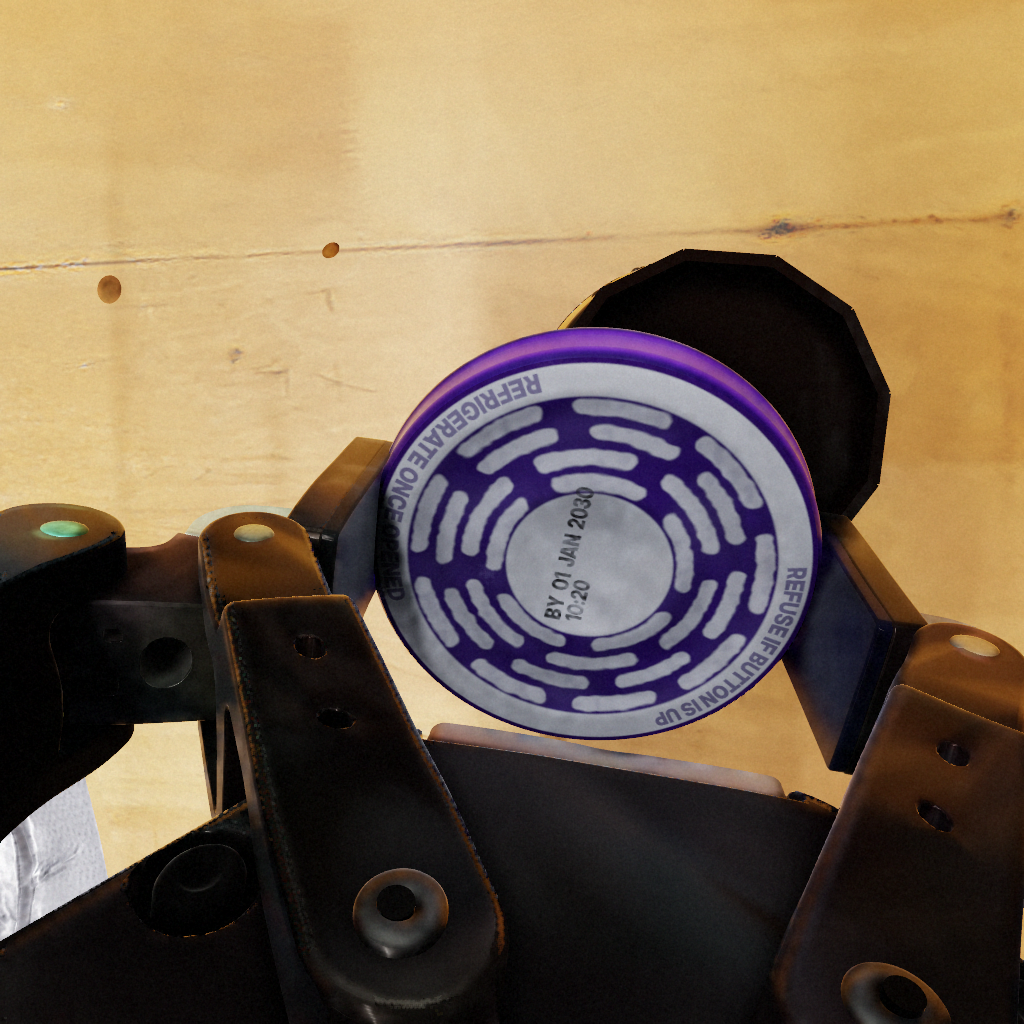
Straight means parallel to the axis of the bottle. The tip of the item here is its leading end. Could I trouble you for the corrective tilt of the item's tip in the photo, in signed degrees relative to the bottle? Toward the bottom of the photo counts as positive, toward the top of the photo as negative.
+24.2°
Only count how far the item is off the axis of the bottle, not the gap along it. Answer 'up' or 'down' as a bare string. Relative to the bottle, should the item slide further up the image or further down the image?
up
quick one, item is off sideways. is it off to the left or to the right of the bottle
to the left
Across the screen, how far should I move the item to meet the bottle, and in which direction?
20.3 mm to the right
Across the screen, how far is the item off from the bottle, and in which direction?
20.3 mm to the left
